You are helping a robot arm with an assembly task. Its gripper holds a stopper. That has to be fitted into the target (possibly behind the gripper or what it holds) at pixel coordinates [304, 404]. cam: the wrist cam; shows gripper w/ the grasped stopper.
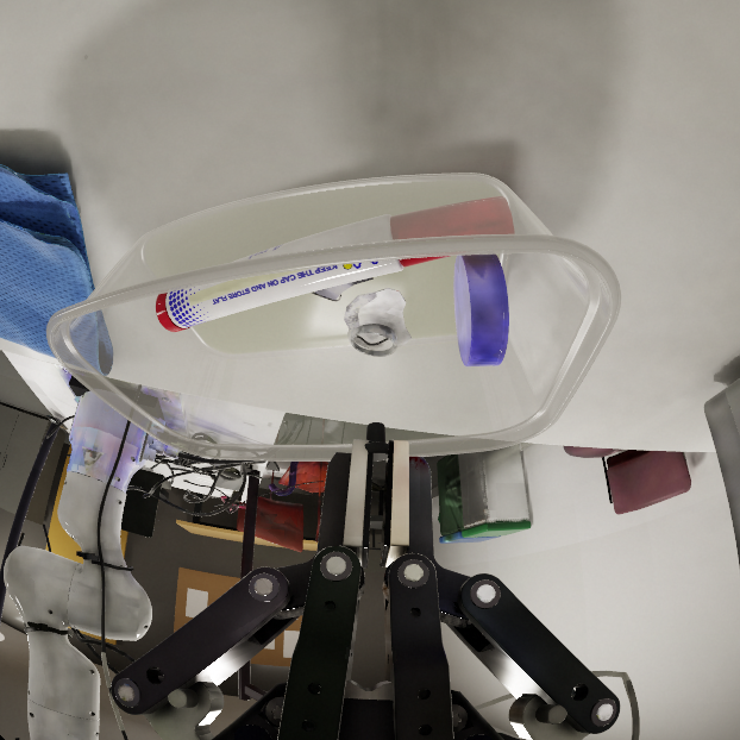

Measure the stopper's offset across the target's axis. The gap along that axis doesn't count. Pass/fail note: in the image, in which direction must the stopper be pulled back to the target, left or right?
Left
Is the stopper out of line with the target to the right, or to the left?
right
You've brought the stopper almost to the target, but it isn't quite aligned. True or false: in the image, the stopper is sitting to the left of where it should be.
False
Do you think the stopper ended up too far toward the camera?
No
